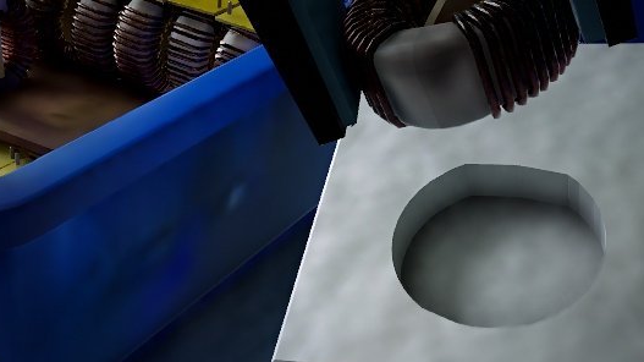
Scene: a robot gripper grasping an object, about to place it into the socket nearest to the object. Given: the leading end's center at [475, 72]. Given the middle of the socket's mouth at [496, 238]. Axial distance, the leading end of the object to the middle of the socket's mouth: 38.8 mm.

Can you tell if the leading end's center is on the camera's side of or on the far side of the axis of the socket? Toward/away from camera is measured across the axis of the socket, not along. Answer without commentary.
Far side
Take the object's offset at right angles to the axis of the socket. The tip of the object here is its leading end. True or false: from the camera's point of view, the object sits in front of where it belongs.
False
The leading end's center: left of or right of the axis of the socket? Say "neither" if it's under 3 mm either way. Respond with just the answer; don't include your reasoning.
neither
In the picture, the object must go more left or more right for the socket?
More left
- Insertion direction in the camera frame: [0.19, 0.61, 0.77]
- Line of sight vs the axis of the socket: 37°
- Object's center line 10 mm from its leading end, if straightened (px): [468, 26]
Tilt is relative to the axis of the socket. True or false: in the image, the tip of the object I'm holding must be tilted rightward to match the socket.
False
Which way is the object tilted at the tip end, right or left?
Right
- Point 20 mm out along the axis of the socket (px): [486, 170]
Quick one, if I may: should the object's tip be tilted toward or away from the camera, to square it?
Away
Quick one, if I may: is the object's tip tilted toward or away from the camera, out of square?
Toward
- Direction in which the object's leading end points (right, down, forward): [0.37, 0.72, 0.59]
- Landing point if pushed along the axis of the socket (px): [496, 216]
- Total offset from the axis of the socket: 5.4 mm
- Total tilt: 16°
